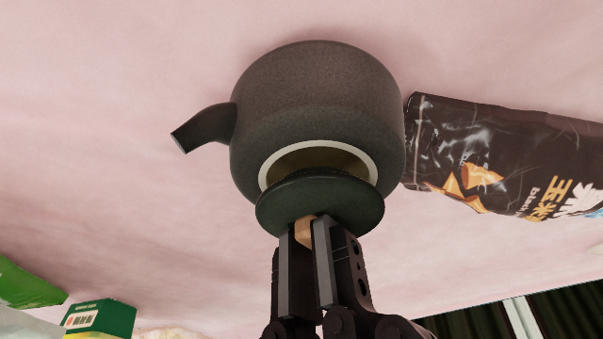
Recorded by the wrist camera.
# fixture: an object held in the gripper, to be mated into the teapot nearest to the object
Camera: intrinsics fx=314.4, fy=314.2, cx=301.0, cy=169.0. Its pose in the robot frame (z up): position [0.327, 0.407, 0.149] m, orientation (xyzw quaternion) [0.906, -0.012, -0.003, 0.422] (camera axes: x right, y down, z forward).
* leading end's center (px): (318, 193)
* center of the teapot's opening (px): (317, 182)
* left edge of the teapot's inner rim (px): (266, 185)
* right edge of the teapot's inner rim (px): (370, 180)
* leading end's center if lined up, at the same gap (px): (317, 188)
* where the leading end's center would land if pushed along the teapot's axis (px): (318, 187)
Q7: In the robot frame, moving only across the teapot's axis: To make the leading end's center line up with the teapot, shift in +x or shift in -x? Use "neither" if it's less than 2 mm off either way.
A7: neither
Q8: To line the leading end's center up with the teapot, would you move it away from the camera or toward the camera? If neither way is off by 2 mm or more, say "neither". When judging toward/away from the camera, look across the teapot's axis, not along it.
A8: toward
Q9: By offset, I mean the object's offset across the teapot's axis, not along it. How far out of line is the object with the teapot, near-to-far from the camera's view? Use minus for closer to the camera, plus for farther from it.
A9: +4.0 mm
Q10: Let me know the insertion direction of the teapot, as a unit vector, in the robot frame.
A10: [0.00, 0.00, -1.00]
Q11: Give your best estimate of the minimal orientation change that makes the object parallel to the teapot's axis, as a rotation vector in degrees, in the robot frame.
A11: [0, 0, 0]
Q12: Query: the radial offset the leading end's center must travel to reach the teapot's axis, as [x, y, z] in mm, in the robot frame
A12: [-0.4, 4.0, 0.0]
